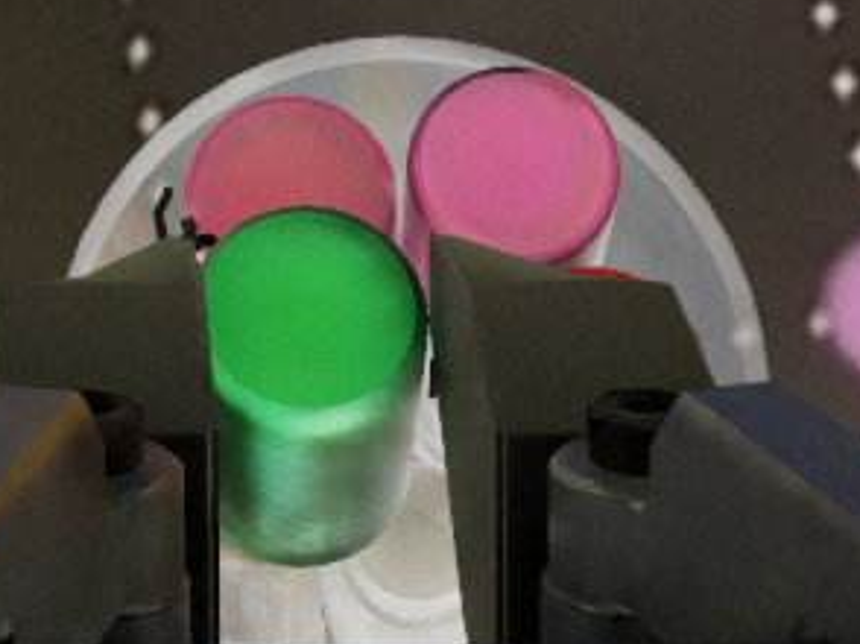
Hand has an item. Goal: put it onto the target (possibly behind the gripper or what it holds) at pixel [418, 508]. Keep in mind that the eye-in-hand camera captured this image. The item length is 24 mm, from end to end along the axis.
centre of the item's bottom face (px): (297, 458)
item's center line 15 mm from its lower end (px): (304, 364)
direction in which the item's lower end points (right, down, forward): [0.03, 0.64, 0.77]
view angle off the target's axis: 12°
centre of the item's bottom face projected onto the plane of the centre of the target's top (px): (301, 510)
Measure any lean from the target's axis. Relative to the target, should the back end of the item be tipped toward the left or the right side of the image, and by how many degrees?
Toward the left side, 3 degrees
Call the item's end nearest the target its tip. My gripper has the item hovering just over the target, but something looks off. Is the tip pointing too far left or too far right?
Too far left.
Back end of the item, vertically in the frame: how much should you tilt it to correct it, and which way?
11°, down
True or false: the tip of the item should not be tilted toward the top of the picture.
False
